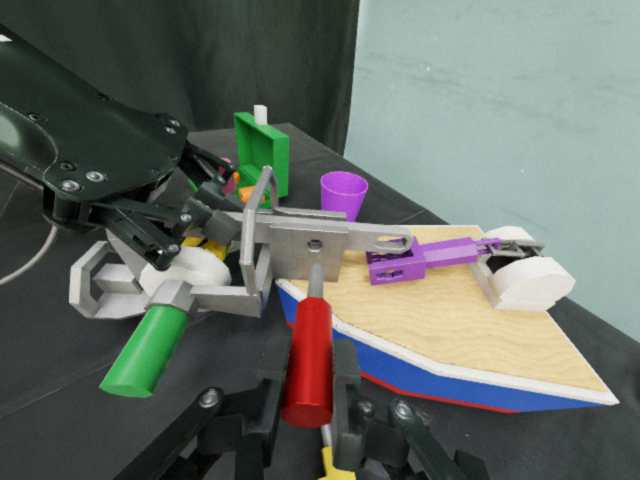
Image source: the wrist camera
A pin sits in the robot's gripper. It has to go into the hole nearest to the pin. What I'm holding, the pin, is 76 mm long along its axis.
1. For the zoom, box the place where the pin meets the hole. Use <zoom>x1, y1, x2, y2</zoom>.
<zoom>260, 220, 360, 320</zoom>
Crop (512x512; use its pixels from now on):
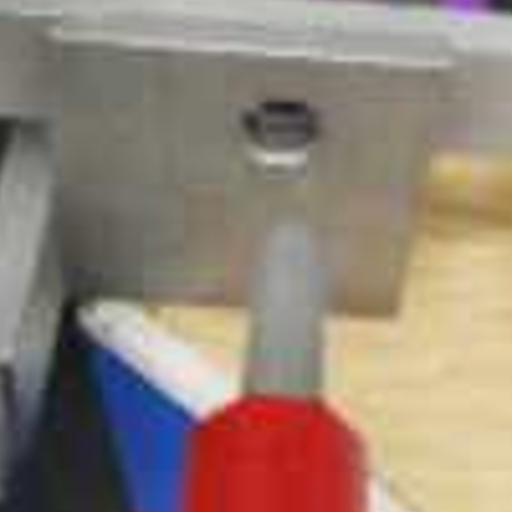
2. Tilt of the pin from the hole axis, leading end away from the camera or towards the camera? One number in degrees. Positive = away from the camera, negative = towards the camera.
12
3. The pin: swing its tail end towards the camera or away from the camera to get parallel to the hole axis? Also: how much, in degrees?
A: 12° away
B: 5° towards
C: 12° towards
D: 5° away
A
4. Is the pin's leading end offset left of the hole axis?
no
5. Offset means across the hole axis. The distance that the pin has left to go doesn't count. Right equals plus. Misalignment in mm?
1.9 mm
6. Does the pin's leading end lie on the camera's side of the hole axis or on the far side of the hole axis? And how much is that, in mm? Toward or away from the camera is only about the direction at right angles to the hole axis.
camera's side, 0.2 mm
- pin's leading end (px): [293, 235]
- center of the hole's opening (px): [282, 132]
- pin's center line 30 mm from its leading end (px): [279, 429]
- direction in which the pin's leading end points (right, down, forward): [0.03, -0.51, 0.86]
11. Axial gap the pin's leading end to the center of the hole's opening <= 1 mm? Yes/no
no
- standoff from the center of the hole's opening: 17.4 mm
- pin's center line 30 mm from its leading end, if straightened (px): [283, 469]
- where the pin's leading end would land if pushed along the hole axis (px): [297, 132]
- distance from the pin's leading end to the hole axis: 1.9 mm
